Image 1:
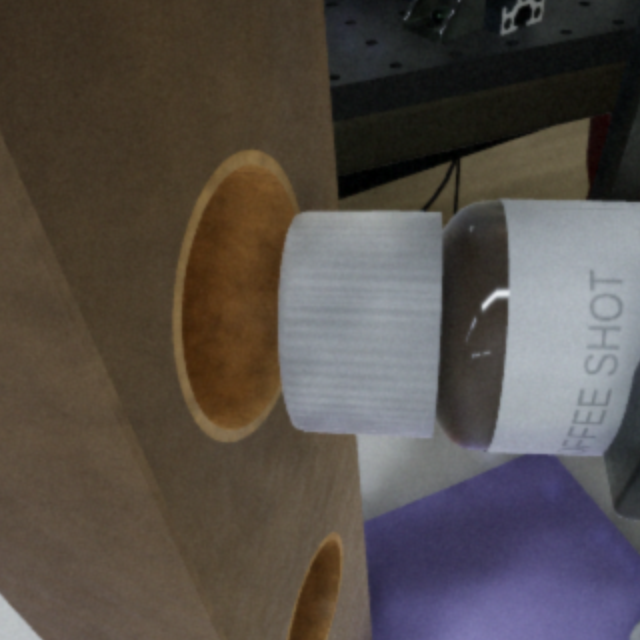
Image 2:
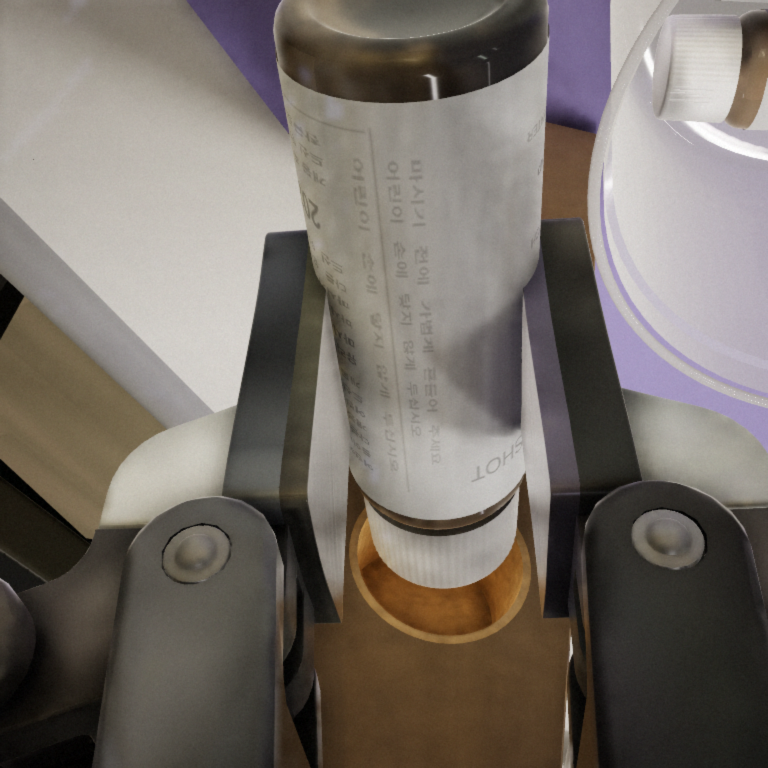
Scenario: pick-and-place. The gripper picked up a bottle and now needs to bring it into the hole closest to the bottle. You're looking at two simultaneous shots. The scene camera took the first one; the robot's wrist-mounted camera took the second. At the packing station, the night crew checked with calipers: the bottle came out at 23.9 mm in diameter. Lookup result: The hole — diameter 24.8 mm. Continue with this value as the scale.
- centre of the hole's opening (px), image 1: (252, 303)
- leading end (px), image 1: (297, 324)
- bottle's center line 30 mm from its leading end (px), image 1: (605, 332)
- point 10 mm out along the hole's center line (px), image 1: (351, 319)
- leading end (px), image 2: (443, 528)
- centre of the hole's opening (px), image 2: (440, 556)
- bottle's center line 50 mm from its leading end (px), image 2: (425, 254)
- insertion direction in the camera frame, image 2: [-0.14, 0.65, 0.75]
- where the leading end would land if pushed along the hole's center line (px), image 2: (438, 542)
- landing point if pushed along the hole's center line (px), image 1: (259, 318)
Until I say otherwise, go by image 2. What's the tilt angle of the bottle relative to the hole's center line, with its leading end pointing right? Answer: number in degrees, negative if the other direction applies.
13
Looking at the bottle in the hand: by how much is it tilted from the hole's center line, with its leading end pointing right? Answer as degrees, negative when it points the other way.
13
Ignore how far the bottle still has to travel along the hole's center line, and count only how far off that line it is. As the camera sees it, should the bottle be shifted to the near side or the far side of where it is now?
the near side
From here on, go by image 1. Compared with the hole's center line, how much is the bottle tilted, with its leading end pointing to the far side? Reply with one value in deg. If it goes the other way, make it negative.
-11
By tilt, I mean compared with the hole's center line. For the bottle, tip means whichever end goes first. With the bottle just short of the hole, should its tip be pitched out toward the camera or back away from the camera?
Back away from the camera
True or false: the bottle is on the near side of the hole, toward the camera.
False
